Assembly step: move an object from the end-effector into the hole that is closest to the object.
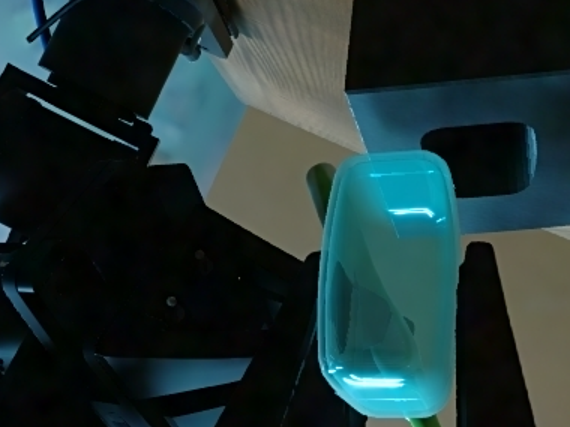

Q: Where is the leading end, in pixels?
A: (401, 183)
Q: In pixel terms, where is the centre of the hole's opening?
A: (481, 163)
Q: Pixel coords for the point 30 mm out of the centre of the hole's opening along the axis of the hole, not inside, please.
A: (487, 320)
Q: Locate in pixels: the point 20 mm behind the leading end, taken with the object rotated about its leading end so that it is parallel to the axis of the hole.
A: (397, 299)
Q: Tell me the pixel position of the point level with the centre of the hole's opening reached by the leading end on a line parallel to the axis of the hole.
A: (403, 127)
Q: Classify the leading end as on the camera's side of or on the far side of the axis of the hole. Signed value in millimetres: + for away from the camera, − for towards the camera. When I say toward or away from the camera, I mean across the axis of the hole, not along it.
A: -11
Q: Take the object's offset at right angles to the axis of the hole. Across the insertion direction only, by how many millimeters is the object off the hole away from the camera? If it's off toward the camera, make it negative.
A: -11 mm
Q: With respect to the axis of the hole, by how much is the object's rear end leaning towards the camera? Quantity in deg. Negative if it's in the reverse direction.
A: +1
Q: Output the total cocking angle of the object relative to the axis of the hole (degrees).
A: 1
